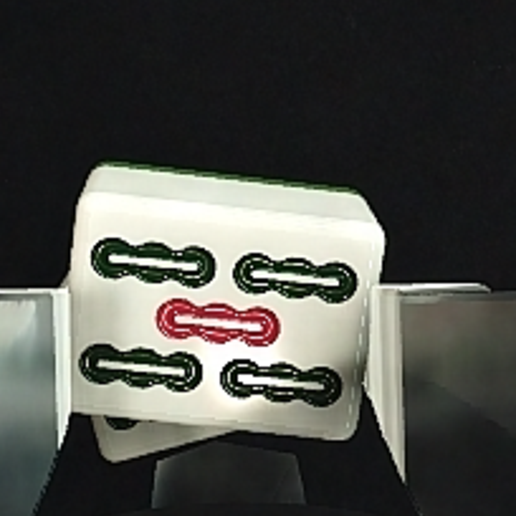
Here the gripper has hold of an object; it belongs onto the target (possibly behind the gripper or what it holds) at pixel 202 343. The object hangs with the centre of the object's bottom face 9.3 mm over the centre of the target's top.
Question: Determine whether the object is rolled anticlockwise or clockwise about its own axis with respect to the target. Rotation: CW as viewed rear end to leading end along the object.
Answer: clockwise
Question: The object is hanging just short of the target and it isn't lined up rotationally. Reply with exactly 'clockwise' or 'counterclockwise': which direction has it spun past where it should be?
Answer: clockwise
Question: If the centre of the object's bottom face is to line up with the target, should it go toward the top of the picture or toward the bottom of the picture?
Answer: down
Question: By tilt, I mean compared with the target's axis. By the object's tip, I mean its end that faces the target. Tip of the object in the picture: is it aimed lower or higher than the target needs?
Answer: higher
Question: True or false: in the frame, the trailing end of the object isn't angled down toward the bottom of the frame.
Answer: False
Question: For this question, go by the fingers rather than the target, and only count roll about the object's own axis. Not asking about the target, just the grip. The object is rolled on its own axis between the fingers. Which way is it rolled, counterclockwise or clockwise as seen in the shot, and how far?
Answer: Clockwise, 7°
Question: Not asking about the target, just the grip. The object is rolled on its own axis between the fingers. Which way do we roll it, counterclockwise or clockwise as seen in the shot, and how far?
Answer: Counterclockwise, 7°
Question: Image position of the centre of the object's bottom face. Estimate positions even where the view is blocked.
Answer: (217, 271)
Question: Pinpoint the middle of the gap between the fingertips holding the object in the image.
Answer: (214, 319)
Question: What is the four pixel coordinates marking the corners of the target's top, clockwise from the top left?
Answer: (56, 280), (303, 221), (347, 405), (101, 464)
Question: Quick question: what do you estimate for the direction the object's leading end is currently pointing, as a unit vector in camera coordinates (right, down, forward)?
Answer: [-0.02, -0.15, 0.99]
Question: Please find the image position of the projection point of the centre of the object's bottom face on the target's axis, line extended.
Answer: (201, 359)
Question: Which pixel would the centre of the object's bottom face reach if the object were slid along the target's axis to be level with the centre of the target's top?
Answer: (217, 260)
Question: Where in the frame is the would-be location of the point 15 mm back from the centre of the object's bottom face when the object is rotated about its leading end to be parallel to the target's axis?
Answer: (217, 293)
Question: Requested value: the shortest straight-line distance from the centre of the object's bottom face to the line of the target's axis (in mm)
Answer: 14.5 mm
